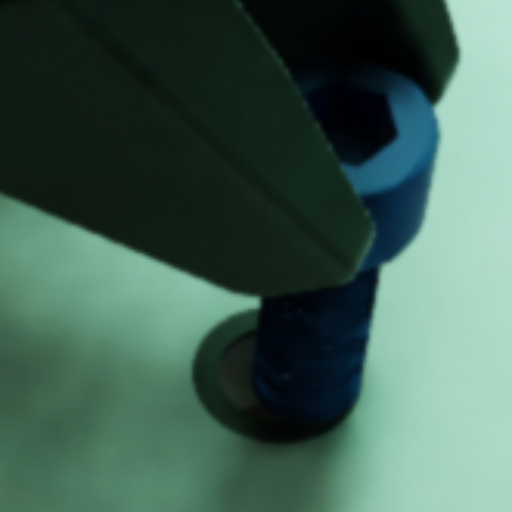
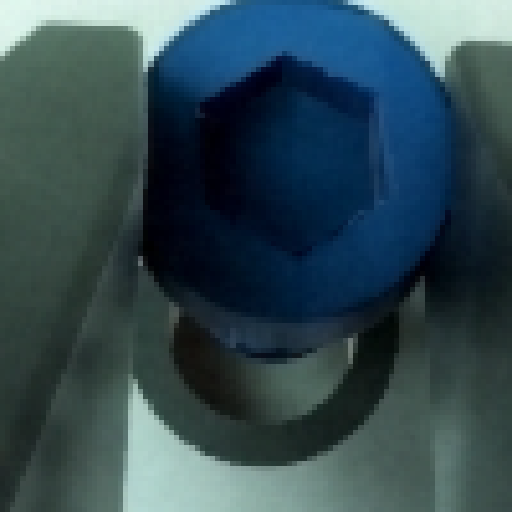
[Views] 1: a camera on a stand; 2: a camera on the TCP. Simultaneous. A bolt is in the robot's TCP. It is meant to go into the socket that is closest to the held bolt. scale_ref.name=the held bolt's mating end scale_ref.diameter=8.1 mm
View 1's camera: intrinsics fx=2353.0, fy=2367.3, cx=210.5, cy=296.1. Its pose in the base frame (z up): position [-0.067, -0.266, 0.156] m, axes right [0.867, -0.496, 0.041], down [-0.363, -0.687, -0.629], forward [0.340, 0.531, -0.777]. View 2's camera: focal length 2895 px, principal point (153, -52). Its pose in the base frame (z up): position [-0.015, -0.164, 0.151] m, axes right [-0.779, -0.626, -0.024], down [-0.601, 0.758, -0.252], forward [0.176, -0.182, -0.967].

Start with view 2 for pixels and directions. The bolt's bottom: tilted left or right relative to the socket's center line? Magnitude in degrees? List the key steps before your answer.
Bottom at (274, 274)
20 mm back along its center line: (285, 194)
If it were straight, that would be at (282, 202)
The difference has a component of 3.3 px right
At about 25.08 px/mm, that's 3.3 / 25.08 = 0.1 mm
Its top leans asin(0.1 / 20) = 0° that way
Answer: 0°
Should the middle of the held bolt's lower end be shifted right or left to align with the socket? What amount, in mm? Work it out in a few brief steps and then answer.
Bottom at (274, 274), socket at (262, 328)
Gap along the axis ≈ 0.9 mm
Pushed straight in, it lands at (273, 277)
Its miss has a component of 12.2 px right
Scale that way ≈ 21.39 px/mm
Offset = 12.2 / 21.39 = 0.6 mm
Answer: 0.6 mm left
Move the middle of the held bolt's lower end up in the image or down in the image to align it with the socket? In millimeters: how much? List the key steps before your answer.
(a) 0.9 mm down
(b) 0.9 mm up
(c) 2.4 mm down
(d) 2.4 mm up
Bottom at (274, 274), socket at (262, 328)
Gap along the axis ≈ 0.9 mm
Pushed straight in, it lands at (273, 277)
Its miss has a component of 51.0 px up in the image
Scale that way ≈ 21.34 px/mm
Offset = 51.0 / 21.34 = 2.4 mm
Answer: c
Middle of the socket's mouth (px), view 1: (277, 373)
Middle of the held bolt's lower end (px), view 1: (305, 381)
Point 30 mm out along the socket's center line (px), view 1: (306, 93)
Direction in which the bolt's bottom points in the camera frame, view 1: [-0.05, 0.62, 0.78]
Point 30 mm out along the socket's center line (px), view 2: (272, 225)
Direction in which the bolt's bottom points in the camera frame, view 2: [0.02, 0.27, 0.96]
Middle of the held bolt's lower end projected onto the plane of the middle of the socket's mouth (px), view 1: (304, 389)
